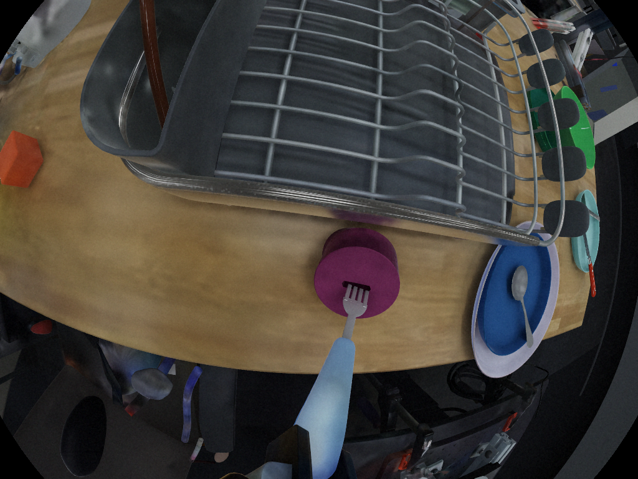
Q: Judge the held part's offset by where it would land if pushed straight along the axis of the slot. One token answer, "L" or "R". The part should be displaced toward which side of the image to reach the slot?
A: L
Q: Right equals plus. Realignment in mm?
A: -2 mm
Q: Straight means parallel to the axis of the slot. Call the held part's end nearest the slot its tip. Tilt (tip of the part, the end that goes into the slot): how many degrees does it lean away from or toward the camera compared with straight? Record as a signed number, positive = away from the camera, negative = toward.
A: -3°
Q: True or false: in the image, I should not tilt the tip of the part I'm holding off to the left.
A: False
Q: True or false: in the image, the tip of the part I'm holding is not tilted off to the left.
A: True
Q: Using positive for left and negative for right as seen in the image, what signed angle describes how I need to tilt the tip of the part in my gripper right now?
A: 2°
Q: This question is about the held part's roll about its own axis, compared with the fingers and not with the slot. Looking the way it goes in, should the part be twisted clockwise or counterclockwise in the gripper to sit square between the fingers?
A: It should be twisted clockwise in the gripper.
